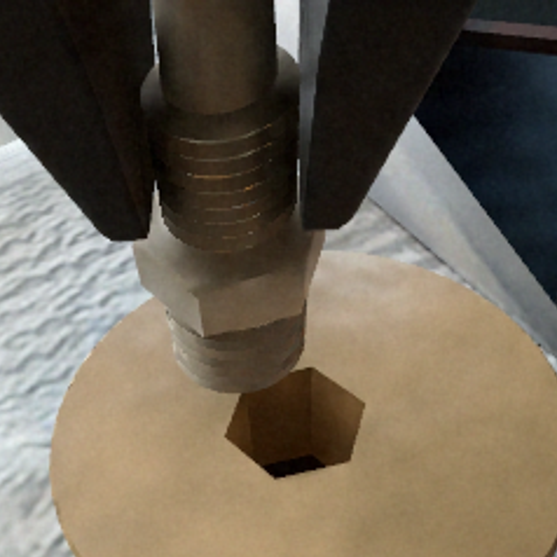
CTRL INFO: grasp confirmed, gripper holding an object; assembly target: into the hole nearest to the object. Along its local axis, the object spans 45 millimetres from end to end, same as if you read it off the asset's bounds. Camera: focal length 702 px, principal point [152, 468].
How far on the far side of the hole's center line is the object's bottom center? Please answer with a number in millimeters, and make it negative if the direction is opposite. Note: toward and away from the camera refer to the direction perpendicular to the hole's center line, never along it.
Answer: -2
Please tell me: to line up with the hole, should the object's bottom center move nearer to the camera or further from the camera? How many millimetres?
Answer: 2 mm further
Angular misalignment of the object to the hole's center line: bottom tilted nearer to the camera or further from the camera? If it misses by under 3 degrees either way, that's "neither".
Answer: Further
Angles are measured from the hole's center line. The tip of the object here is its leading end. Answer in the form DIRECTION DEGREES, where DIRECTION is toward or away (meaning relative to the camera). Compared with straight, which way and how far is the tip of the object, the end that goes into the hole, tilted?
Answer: away 6
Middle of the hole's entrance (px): [294, 420]
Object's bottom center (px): [238, 342]
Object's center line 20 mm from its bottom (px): [226, 186]
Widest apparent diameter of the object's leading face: 131 px
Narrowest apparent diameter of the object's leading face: 105 px
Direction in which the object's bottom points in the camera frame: [0.15, 0.45, 0.88]
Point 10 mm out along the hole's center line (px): [293, 366]
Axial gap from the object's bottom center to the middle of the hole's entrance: 17 mm
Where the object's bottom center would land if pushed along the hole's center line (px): [249, 437]
